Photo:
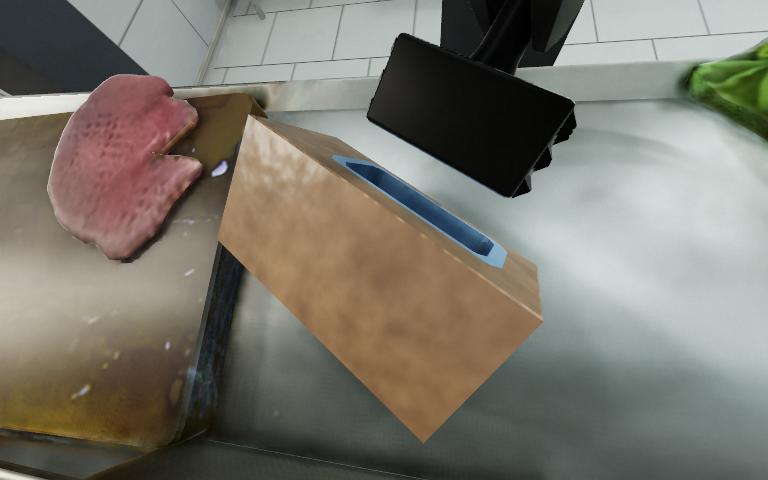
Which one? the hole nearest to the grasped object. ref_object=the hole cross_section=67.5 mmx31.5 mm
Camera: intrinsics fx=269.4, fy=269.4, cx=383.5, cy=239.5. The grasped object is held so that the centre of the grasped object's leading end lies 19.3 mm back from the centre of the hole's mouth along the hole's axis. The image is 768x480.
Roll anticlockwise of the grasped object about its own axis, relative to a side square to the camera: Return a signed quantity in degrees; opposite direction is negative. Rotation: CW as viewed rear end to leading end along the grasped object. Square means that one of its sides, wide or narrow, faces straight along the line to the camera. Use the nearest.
-18

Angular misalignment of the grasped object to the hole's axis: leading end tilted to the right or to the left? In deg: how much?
1° right

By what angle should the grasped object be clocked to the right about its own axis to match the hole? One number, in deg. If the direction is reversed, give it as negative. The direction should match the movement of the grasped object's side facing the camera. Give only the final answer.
+1

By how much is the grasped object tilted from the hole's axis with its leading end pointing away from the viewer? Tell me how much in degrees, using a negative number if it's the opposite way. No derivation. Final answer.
+1

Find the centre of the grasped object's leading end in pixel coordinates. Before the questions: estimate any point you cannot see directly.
(441, 159)

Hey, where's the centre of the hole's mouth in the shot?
(419, 203)

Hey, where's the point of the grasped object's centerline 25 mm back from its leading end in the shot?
(478, 92)

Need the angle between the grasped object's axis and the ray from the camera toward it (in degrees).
86

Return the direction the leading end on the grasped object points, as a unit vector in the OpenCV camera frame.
[-0.43, 0.81, 0.40]

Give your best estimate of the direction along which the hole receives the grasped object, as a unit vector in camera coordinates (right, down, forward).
[-0.45, 0.80, 0.39]

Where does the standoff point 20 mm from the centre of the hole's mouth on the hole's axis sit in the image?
(445, 159)

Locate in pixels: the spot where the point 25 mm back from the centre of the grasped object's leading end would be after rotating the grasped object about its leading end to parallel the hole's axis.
(479, 93)

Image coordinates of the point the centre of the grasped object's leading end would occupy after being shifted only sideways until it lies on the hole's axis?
(444, 160)

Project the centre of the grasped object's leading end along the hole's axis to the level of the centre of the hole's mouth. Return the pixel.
(416, 202)
